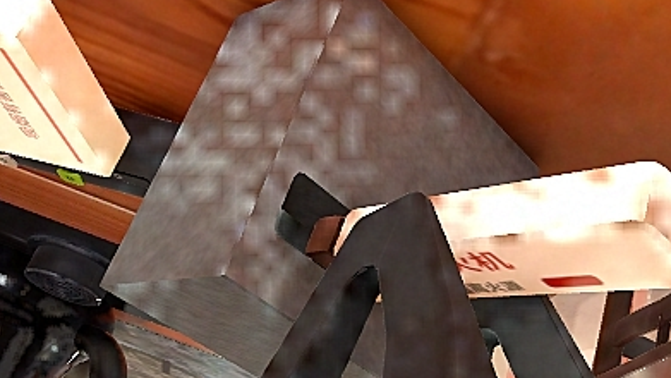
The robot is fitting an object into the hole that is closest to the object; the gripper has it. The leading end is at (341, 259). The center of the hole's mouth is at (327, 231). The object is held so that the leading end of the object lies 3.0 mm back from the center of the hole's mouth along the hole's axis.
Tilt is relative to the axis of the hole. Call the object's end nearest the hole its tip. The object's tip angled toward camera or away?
away
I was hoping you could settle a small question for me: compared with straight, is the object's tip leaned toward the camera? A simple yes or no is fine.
No
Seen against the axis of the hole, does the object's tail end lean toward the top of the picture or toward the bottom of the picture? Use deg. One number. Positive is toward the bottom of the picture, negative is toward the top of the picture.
-1
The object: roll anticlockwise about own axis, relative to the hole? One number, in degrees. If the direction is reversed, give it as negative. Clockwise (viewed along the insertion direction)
+1
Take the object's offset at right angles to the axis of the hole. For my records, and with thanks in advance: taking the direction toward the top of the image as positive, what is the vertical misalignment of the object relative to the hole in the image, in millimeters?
-5.7 mm
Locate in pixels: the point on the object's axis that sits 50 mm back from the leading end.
(553, 237)
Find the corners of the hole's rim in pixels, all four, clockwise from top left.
(297, 167), (376, 231), (355, 292), (271, 230)
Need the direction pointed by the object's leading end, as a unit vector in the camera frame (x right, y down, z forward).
[-0.70, 0.13, 0.70]
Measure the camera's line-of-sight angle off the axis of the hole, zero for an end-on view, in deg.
43°
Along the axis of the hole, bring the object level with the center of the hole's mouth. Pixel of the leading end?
(330, 260)
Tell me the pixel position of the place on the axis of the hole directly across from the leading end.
(338, 229)
